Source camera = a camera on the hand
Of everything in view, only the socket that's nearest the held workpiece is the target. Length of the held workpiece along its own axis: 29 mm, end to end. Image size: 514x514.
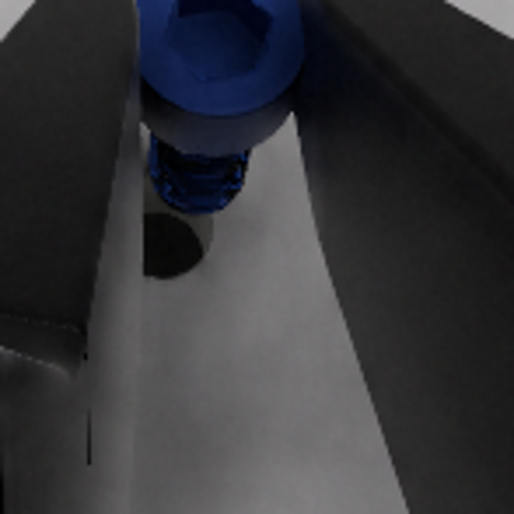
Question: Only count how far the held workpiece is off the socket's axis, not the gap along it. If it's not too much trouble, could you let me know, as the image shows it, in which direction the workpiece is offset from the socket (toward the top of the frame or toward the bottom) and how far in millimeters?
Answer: Toward the top of the frame, 3.6 mm
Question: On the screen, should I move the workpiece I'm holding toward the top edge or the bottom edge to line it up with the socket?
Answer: bottom
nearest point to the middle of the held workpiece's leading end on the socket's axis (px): (162, 209)
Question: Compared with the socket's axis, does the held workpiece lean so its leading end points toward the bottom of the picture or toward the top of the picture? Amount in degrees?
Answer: 4° down
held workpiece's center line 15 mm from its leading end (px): (206, 100)
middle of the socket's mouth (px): (160, 225)
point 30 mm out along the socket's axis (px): (171, 124)
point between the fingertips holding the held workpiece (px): (189, 17)
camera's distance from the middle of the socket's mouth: 13.7 cm
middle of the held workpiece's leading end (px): (196, 167)
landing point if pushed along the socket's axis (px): (193, 184)
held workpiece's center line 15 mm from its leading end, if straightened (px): (204, 115)
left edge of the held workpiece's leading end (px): (146, 167)
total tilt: 4°
